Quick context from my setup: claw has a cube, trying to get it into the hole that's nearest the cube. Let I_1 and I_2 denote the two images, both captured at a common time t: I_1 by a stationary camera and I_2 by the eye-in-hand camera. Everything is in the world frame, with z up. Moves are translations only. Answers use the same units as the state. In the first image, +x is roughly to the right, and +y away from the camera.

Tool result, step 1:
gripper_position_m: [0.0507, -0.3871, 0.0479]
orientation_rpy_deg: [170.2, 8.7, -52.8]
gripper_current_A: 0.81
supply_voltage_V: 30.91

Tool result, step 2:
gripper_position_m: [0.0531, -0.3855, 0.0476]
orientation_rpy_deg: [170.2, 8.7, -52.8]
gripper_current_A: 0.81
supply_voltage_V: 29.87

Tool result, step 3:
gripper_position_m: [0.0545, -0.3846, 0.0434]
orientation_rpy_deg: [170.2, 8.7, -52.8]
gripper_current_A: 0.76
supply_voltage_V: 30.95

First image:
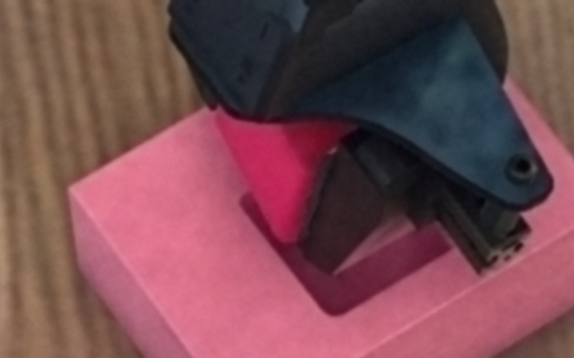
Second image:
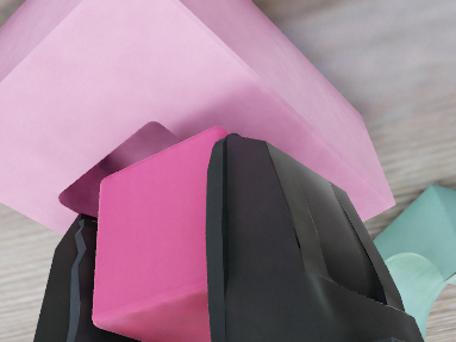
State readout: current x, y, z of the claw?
[0.0545, -0.3846, 0.0434]

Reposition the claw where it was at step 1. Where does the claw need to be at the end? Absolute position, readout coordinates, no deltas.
[0.0507, -0.3871, 0.0479]

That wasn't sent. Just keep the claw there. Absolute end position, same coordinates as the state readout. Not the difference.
[0.0545, -0.3846, 0.0434]
